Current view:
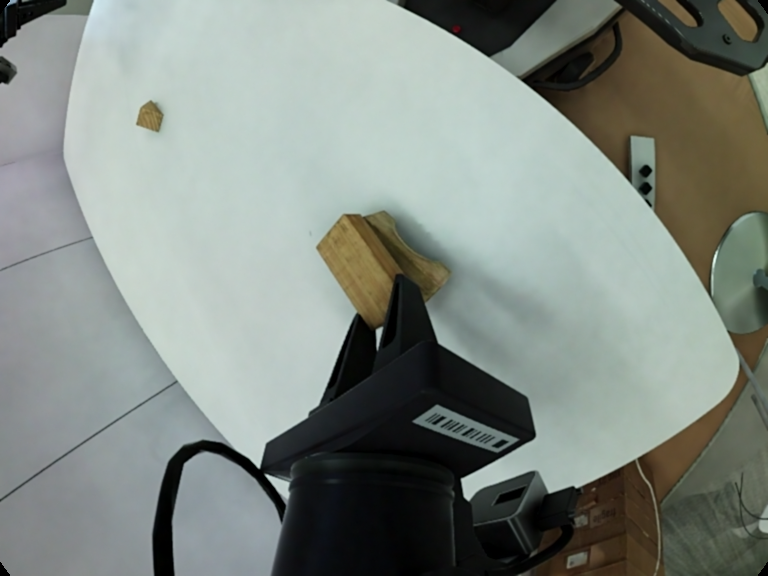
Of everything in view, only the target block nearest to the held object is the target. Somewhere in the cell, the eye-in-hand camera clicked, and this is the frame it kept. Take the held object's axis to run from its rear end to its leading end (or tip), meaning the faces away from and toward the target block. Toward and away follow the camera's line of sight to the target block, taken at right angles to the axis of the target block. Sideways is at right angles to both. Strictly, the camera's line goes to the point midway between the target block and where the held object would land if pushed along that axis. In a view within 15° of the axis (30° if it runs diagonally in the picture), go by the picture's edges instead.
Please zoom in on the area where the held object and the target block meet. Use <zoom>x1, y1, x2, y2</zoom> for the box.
<zoom>300, 190, 500, 390</zoom>
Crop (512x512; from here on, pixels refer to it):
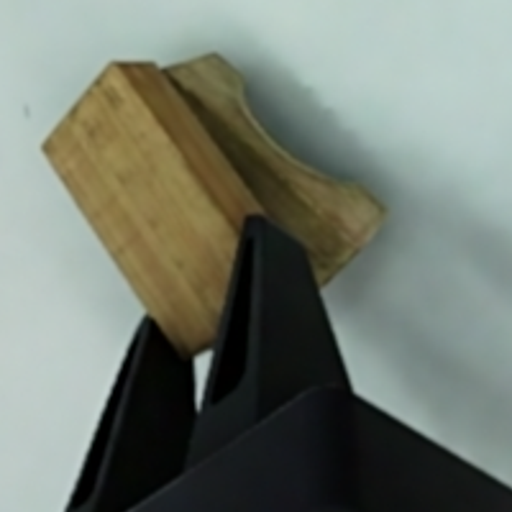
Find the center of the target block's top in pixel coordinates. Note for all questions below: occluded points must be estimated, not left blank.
(222, 200)
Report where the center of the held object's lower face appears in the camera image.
(187, 202)
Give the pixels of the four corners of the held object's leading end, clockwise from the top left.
(155, 58), (311, 274), (220, 347), (82, 142)
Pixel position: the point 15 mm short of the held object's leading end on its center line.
(147, 211)
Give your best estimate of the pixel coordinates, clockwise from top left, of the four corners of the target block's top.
(160, 63), (362, 249), (281, 332), (97, 157)
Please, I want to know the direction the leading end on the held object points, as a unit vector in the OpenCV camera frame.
[0.54, -0.17, 0.83]
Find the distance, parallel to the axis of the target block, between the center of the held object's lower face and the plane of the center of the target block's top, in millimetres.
6 mm
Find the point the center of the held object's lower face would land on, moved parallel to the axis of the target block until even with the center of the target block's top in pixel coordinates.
(199, 195)
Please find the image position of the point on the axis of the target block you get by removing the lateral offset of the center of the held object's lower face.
(211, 207)
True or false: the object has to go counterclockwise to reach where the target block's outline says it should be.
True.
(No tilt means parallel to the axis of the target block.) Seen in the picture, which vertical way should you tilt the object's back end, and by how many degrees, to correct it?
Down, 11°
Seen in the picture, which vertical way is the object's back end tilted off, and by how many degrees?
Up, 11°
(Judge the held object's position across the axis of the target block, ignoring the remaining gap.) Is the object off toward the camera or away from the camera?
away from the camera
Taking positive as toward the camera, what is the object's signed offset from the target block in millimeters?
-4 mm
